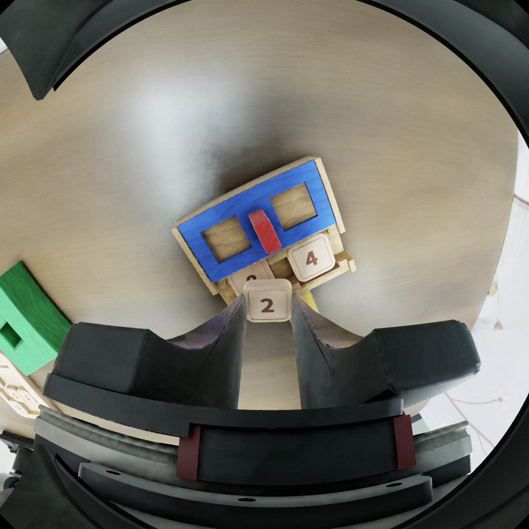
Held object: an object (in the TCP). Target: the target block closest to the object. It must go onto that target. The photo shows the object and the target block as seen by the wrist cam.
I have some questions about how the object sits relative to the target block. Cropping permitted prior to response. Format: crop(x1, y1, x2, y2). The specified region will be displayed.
crop(180, 220, 300, 340)
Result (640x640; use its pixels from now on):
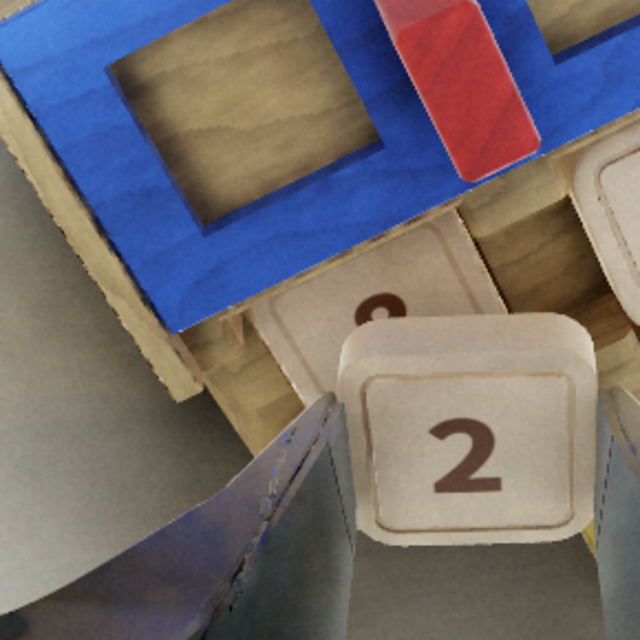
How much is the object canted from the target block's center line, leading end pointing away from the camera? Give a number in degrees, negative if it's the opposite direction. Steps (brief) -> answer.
If it were straight, the object would be seen about 35° from end-on
It's seen about 38° from end-on
Its back end leans 38 - 35 = 3° farther from the camera, so its leading end points closer to the camera
Answer: -3
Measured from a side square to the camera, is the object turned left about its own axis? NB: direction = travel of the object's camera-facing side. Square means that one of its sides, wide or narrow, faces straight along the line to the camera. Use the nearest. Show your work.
Across its leading end, its midline runs from (349, 417) to (593, 409)
Square to the camera, that would run from (348, 411) to (593, 414)
So it's rolled about 3° left
Answer: yes
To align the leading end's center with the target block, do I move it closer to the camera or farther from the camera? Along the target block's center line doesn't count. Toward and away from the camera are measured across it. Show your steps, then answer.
Leading end at (470, 413), target block at (386, 329)
Gap along the axis ≈ 16.1 mm
Pushed straight on, it lands at (447, 344)
Its miss has a component of 31.3 px farther from the camera
Scale that way ≈ 6.89 px/mm
Offset = 31.3 / 6.89 = 4.5 mm
Answer: closer
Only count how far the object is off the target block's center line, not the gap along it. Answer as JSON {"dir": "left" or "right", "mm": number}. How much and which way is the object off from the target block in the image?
{"dir": "right", "mm": 6.7}
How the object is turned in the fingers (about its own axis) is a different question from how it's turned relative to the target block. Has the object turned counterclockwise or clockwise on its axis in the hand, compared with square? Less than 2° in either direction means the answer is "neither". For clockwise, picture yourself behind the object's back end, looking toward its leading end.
neither
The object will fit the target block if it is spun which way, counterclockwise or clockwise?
counterclockwise
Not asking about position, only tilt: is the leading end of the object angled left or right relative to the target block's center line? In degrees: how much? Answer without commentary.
12° right
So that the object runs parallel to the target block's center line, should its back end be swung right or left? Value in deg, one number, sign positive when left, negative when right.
-12
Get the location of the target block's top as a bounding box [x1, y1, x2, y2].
[230, 186, 533, 458]
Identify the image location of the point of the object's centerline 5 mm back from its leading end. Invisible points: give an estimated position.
(470, 441)
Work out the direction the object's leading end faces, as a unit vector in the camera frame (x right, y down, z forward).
[0.02, -0.51, 0.86]
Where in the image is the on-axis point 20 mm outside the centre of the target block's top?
(409, 418)
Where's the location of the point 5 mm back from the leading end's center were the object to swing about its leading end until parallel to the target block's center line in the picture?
(479, 438)
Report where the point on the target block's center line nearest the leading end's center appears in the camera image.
(405, 399)
